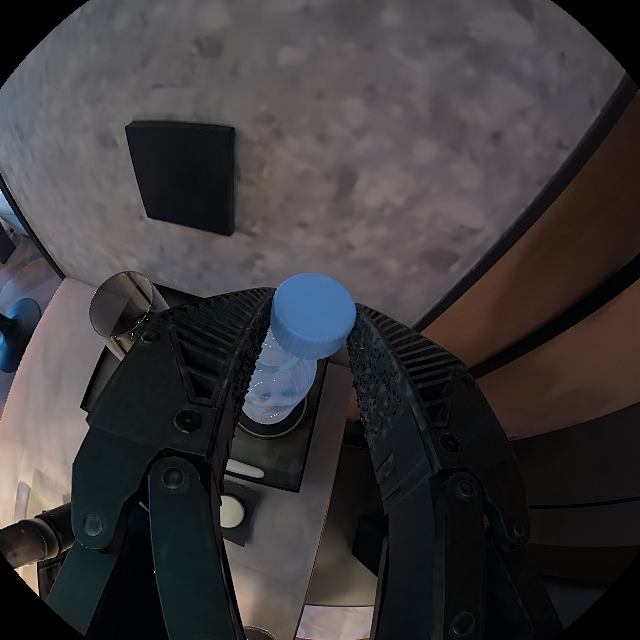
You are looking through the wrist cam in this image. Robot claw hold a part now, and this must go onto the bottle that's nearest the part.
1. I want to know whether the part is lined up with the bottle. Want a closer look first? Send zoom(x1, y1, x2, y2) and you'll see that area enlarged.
zoom(220, 290, 400, 470)
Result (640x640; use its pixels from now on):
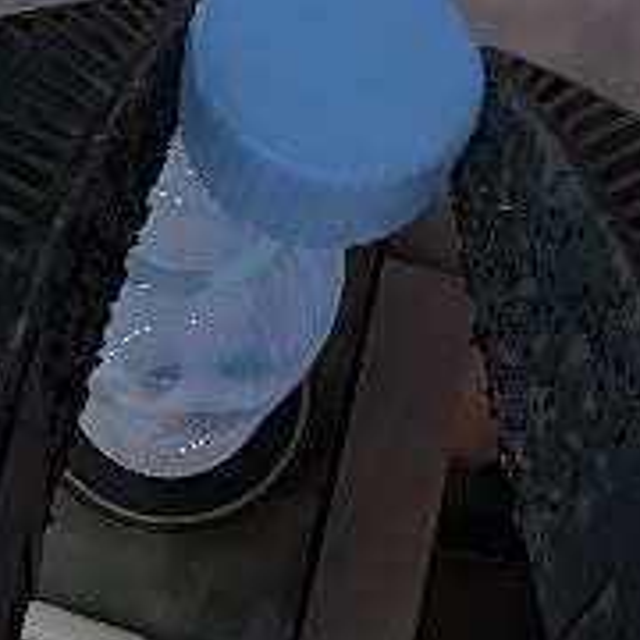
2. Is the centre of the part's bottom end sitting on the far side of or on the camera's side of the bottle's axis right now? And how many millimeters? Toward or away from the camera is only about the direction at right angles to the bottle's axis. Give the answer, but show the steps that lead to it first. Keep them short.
Lower end at (316, 122), bottle at (191, 161)
Gap along the axis ≈ 30.1 mm
Pushed straight on, it lands at (280, 220)
Its miss has a component of 35.9 px towards the camera
Scale that way ≈ 6.66 px/mm
Offset = 35.9 / 6.66 = 5.4 mm
Answer: 5.4 mm to the camera's side
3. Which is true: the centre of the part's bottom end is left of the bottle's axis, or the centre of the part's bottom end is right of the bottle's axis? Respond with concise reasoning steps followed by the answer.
Lower end at (316, 122), bottle at (191, 161)
Gap along the axis ≈ 30.1 mm
Pushed straight on, it lands at (280, 220)
Its miss has a component of 99.9 px right
Scale that way ≈ 7.24 px/mm
Offset = 99.9 / 7.24 = 13.8 mm
Answer: right
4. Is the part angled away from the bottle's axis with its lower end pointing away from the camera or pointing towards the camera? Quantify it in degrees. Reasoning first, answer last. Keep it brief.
Lower end at (316, 122)
10 mm back along its center line: (334, 71)
If it were straight, that would be at (333, 77)
The difference has a component of 6.8 px away from the camera
At about 8.51 px/mm, that's 6.8 / 8.51 = 0.8 mm
Its upper end leans asin(0.8 / 10) = 5° that way, so its lower end points towards the camera
Answer: 5° towards
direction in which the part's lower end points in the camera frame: [-0.21, 0.53, 0.82]
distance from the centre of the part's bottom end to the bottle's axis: 14.8 mm
